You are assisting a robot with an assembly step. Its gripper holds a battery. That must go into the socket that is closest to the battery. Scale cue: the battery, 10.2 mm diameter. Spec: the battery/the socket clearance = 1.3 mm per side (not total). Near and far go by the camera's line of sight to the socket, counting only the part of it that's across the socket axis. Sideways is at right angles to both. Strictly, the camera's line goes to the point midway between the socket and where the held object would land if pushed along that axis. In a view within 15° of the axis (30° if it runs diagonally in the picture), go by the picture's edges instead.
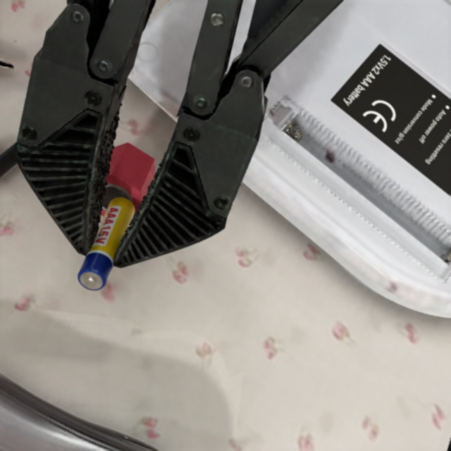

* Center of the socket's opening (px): x=113, y=199
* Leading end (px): x=122, y=206
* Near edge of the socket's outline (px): x=118, y=188
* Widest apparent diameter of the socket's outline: 33 px
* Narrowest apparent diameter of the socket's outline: 24 px
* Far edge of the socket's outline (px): x=108, y=210
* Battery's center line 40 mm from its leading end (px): x=94, y=274
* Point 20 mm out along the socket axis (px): x=97, y=232
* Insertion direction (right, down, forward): [0.19, -0.64, 0.74]
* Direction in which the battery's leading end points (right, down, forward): [0.14, -0.61, 0.78]
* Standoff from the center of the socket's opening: 2.4 mm
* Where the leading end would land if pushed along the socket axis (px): x=124, y=203
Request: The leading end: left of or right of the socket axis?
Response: Right
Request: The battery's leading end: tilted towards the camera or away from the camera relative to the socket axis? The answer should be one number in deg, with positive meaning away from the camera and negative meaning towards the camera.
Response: 4
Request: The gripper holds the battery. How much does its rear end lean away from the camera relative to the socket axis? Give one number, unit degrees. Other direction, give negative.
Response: -4
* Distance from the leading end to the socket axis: 4.4 mm
